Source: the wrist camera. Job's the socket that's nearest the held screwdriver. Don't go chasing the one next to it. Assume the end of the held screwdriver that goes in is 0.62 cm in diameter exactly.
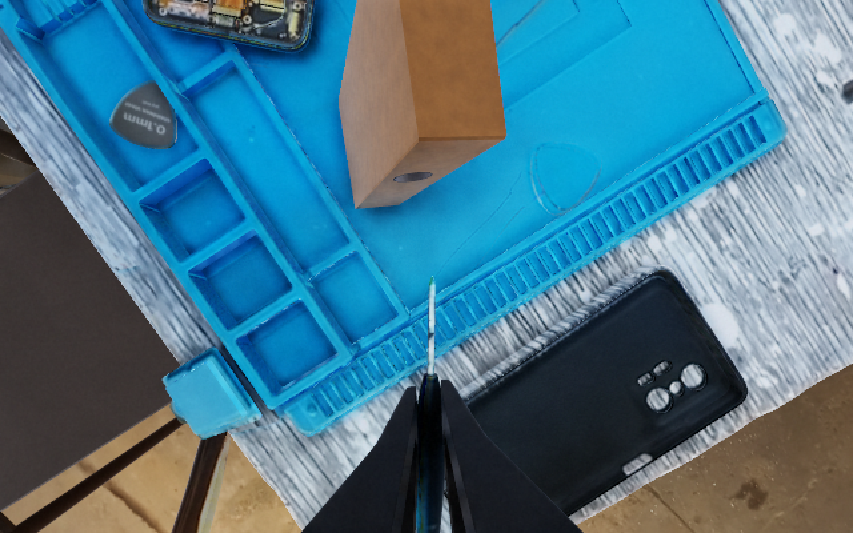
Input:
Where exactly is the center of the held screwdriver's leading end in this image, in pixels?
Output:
(432, 276)
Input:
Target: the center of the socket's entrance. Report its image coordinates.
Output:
(412, 177)
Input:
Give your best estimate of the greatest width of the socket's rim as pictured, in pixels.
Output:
37
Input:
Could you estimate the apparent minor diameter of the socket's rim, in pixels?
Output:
8
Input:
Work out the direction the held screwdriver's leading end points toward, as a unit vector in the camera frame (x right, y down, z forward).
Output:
[0.02, -1.00, 0.04]
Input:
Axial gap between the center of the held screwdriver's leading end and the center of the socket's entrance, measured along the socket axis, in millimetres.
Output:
33.7 mm
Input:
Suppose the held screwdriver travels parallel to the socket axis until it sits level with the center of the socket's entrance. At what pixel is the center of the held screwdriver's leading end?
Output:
(418, 178)
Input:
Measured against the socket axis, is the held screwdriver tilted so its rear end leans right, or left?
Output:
Left
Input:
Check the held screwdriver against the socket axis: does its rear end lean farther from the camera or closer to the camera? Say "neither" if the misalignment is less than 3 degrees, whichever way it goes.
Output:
Closer
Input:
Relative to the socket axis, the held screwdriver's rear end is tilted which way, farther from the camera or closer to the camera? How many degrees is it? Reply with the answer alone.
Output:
7 degrees closer
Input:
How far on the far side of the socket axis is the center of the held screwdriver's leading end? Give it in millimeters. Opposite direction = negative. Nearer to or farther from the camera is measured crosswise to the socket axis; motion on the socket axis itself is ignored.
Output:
4.0
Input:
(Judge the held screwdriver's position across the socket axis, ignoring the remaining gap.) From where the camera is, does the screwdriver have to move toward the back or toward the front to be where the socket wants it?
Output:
front
